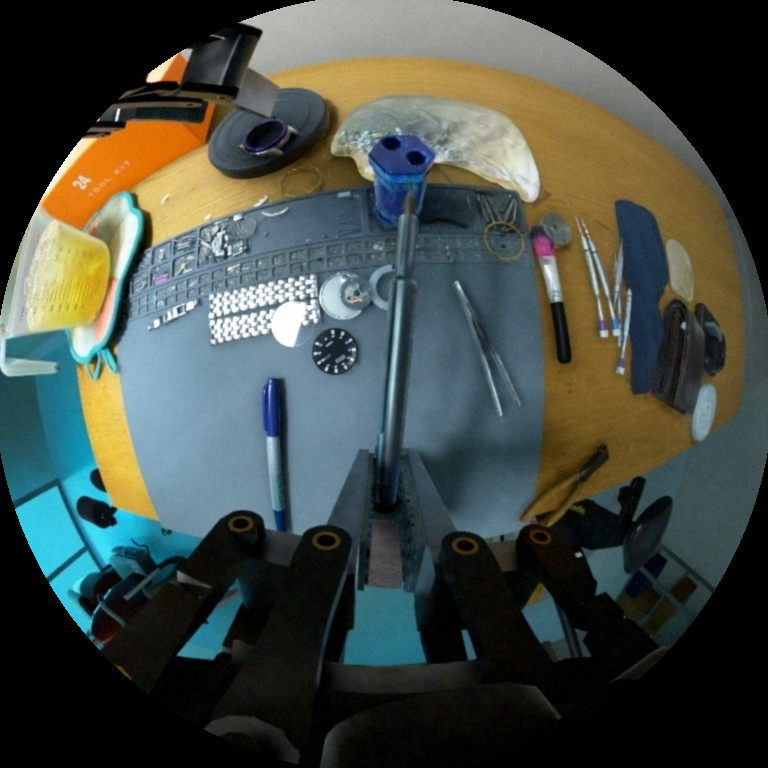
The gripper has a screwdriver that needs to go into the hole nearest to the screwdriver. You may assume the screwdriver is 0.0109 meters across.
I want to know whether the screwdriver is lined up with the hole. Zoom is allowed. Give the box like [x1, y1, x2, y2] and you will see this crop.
[320, 400, 450, 530]
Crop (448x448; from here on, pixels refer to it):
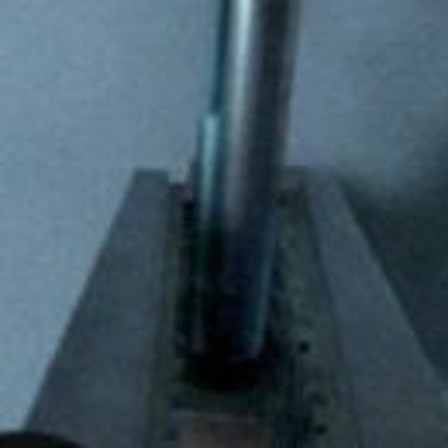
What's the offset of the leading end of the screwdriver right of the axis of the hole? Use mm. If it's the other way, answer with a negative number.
-0.1
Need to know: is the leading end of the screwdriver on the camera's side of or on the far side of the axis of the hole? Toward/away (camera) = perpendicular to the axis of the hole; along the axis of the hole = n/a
far side
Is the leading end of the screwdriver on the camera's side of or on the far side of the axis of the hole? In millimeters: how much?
far side, 1.7 mm
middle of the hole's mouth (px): (220, 362)
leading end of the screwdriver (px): (221, 341)
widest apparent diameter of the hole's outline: 104 px
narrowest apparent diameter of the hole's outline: 56 px
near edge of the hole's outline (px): (217, 391)
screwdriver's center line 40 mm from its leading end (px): (248, 61)
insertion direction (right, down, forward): [-0.08, 0.99, 0.14]
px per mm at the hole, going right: 7.5
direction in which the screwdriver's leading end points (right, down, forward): [-0.08, 0.98, 0.18]
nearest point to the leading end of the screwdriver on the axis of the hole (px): (221, 347)
